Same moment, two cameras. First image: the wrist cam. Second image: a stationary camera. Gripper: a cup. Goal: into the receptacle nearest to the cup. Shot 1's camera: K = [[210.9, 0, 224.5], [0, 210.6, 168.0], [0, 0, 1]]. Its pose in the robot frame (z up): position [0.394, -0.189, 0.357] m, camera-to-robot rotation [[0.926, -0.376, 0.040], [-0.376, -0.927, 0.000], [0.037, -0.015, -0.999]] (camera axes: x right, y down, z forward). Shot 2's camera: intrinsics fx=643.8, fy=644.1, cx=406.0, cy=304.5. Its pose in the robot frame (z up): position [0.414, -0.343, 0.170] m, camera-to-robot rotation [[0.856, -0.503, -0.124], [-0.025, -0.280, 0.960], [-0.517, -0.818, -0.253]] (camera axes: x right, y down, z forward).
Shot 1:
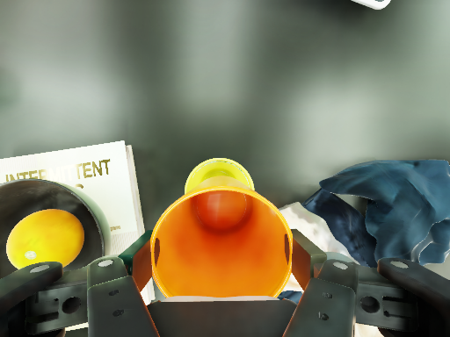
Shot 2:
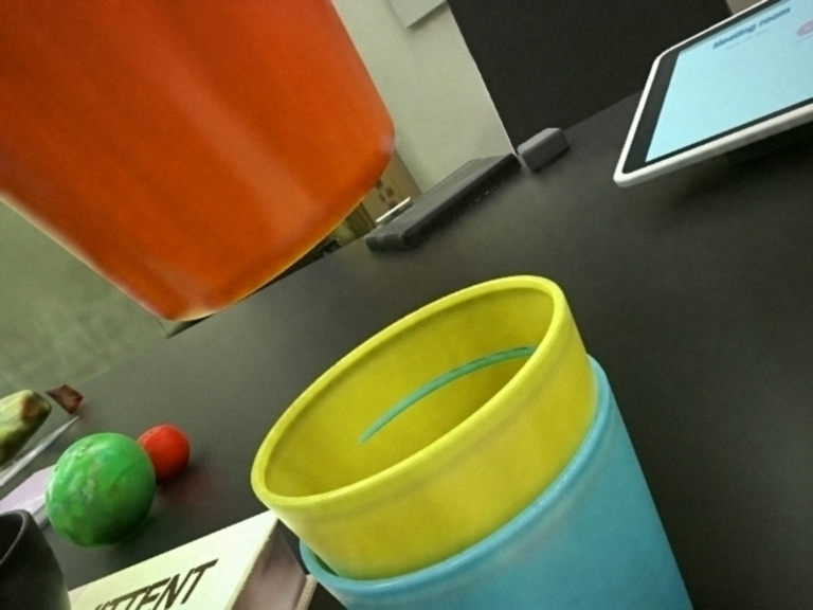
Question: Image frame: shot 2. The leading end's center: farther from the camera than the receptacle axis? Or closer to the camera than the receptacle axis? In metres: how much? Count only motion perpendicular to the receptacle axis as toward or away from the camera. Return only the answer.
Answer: closer, 0.0066 m
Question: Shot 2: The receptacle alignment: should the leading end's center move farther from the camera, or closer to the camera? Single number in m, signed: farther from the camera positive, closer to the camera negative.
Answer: 0.0066
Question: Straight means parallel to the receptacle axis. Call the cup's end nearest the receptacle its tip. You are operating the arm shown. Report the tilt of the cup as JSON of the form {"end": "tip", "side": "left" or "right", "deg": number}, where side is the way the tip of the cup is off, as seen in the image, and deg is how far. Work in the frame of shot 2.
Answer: {"end": "tip", "side": "right", "deg": 6.3}
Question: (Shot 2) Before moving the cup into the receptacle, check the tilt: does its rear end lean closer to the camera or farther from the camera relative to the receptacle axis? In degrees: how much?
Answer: closer, 8.0°
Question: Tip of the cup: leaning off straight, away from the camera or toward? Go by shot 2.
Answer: Away
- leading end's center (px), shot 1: (221, 204)
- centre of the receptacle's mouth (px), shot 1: (219, 192)
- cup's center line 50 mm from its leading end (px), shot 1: (221, 229)
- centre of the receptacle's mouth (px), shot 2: (400, 373)
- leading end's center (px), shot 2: (288, 231)
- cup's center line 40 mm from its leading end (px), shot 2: (136, 50)
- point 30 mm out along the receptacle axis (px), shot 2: (325, 259)
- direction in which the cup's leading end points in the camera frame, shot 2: [0.57, 0.72, 0.39]
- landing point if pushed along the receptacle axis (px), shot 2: (394, 390)
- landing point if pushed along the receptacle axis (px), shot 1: (220, 199)
